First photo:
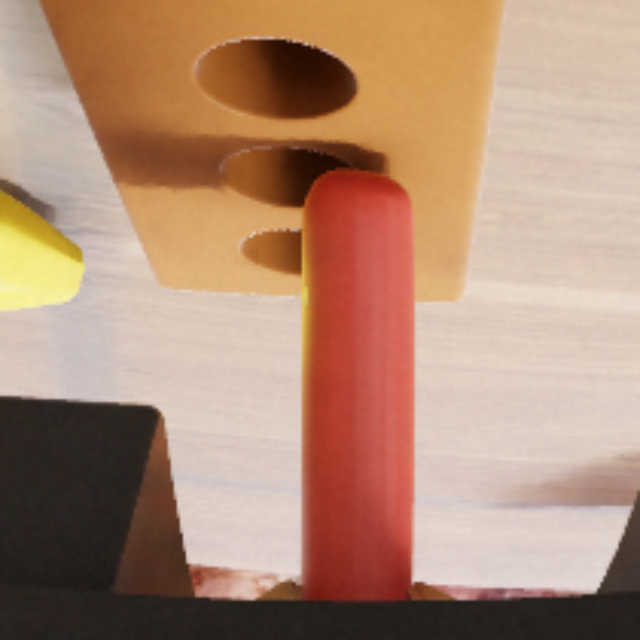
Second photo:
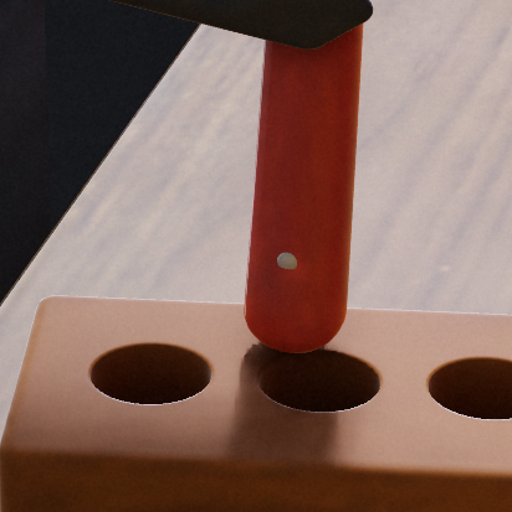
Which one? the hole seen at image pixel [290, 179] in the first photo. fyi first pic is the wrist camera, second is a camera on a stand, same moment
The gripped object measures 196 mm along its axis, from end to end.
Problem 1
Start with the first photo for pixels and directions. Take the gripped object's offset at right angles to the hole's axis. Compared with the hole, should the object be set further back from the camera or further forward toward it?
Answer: Further back

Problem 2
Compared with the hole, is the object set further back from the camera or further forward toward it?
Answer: Further forward

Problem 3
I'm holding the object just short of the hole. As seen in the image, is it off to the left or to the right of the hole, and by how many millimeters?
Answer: To the right, 9 mm
